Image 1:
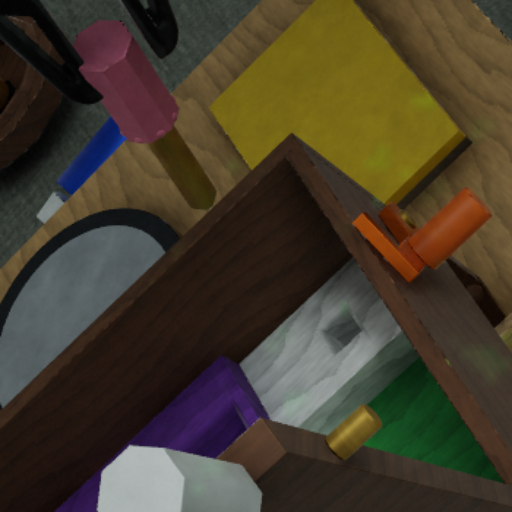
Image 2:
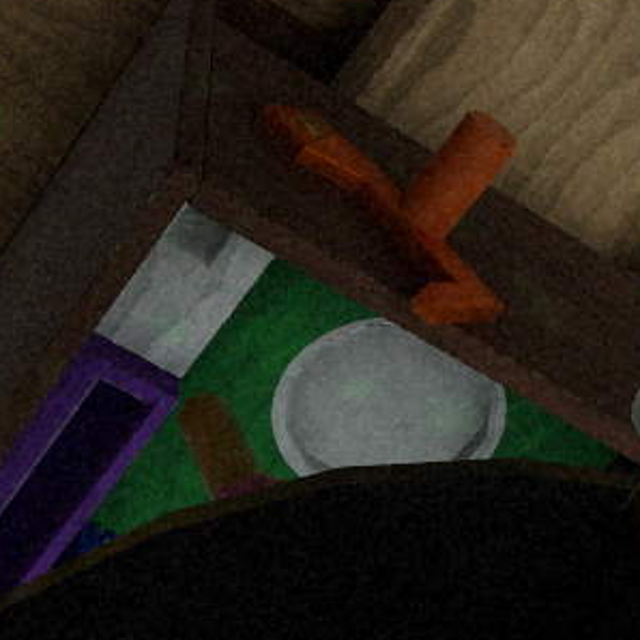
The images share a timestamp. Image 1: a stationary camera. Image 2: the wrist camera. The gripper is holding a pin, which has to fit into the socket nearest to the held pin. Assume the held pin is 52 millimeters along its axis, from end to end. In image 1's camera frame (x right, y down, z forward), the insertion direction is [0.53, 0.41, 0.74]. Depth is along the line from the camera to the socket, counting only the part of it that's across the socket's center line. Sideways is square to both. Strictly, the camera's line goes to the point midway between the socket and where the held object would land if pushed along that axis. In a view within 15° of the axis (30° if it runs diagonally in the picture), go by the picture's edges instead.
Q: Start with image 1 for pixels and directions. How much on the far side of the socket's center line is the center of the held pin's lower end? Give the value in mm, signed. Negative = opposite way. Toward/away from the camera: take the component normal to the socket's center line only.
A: -0.6
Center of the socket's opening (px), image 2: (197, 232)
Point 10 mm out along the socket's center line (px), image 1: (313, 311)
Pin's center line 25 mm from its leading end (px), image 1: (158, 131)
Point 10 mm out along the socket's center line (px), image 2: (195, 266)
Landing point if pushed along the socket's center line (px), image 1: (357, 307)

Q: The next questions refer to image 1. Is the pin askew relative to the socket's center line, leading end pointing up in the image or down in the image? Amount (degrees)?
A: 13.5° down

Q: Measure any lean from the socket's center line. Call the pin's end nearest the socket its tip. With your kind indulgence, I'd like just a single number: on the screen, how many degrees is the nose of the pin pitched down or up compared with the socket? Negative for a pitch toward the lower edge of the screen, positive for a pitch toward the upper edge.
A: -13.5°
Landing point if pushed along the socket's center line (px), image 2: (211, 200)
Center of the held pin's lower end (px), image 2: (199, 406)

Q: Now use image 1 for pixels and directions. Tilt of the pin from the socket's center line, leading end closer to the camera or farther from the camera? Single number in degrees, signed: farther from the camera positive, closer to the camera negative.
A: 10.3

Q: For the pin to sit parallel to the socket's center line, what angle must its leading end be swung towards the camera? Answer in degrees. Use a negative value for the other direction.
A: 10.3
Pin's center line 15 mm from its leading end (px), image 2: (225, 462)
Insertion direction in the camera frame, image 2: [0.04, -0.51, 0.86]
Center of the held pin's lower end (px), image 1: (206, 203)
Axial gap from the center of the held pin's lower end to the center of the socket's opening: 52.7 mm
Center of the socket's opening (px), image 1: (340, 329)
